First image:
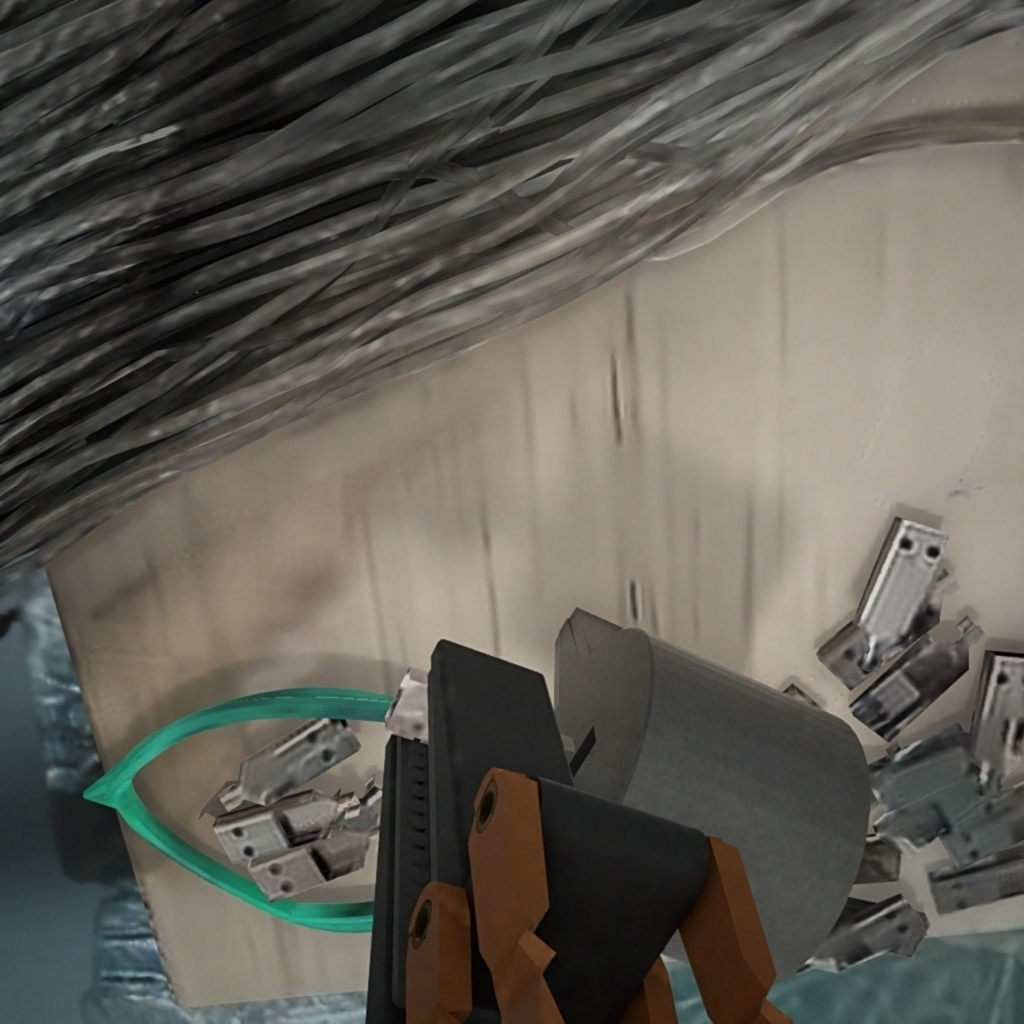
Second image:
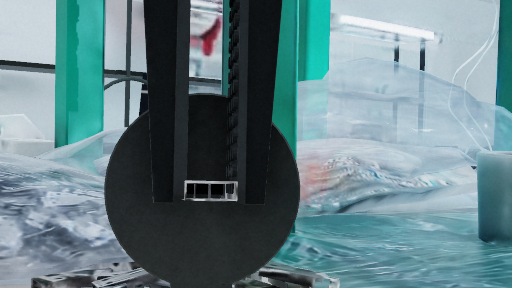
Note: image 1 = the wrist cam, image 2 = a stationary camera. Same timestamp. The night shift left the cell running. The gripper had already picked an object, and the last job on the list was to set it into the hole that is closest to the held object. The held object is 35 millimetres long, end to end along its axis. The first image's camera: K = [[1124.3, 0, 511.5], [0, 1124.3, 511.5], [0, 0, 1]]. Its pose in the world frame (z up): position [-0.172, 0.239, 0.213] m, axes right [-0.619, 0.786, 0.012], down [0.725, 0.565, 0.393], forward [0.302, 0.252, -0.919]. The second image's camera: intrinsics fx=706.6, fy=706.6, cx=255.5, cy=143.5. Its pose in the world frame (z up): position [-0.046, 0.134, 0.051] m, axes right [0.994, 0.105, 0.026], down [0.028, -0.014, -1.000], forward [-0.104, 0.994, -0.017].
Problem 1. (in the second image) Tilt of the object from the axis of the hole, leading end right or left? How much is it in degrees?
2° left
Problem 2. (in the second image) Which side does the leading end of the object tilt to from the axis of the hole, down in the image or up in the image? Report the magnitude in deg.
5° down
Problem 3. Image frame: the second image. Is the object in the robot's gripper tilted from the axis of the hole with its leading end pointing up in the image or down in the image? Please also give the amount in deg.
5° down
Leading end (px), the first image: [569, 752]
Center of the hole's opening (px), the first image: [578, 759]
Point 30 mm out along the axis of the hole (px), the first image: [436, 700]
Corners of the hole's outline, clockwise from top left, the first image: [593, 724], [596, 742], [563, 794], [561, 776]
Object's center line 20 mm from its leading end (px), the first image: [472, 722]
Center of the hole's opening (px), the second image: [203, 190]
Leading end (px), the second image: [201, 191]
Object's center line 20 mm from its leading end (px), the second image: [206, 191]
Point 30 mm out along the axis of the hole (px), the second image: [206, 201]
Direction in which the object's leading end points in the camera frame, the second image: [-0.14, 0.07, 0.99]
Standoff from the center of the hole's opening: 2.3 mm
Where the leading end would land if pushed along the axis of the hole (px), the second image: [201, 191]
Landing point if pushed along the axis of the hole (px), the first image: [579, 757]
